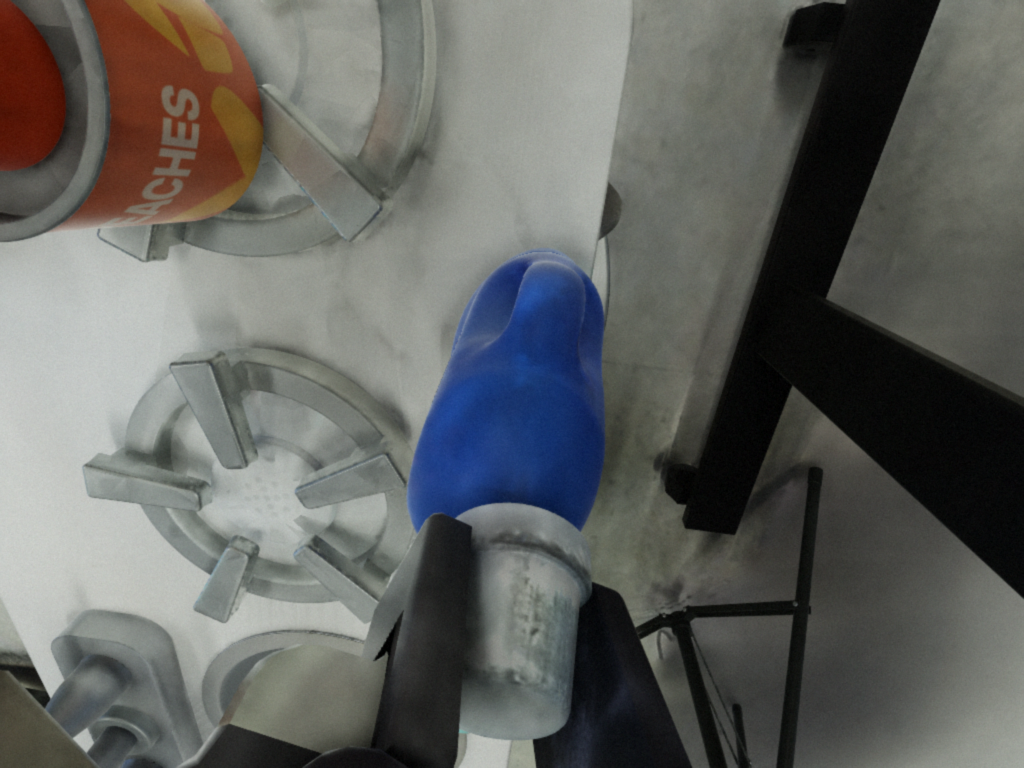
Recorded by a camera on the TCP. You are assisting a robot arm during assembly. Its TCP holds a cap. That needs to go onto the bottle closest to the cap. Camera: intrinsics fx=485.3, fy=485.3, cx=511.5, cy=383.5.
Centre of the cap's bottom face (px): (515, 552)
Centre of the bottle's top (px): (496, 531)
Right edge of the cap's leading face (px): (589, 563)
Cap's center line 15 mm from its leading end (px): (504, 639)
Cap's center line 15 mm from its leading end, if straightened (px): (507, 629)
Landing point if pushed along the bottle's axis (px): (517, 535)
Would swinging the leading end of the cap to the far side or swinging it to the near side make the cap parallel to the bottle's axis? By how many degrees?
Far side, 10°
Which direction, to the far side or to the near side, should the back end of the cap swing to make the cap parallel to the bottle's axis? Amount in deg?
Near side, 10°
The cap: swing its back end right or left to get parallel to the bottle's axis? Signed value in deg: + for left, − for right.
-1
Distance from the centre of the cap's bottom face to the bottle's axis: 3.9 mm
